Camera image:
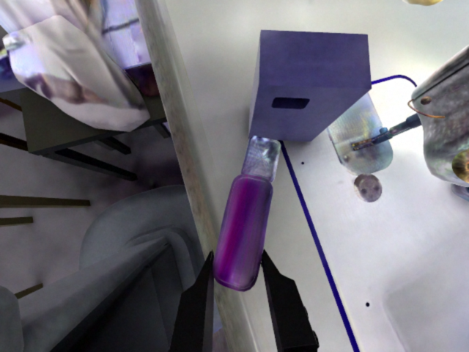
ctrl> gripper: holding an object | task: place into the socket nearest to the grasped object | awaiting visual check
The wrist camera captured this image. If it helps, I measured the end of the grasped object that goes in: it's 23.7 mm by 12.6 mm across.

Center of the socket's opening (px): (289, 103)
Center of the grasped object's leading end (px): (265, 140)
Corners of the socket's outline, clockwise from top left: (274, 97), (311, 98), (303, 109), (270, 107)
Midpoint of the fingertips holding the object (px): (235, 248)
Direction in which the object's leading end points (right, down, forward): [0.23, -0.94, 0.26]
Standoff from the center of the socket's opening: 26.0 mm
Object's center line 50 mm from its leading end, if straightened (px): (263, 208)
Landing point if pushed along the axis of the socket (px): (266, 108)
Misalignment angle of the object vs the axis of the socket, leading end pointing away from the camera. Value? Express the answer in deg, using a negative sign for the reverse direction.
8
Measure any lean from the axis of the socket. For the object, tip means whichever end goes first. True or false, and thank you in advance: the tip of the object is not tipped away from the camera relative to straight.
False
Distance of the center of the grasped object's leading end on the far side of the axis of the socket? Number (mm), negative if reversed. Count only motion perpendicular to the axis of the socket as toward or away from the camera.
4.4
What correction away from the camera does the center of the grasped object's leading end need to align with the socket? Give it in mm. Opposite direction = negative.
-4.4
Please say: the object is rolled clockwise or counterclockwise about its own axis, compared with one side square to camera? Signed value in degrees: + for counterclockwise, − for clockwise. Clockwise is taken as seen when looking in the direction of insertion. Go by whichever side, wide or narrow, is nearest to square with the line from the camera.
-2
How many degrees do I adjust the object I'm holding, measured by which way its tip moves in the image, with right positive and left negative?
-9°
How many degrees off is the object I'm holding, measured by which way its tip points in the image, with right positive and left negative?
9°
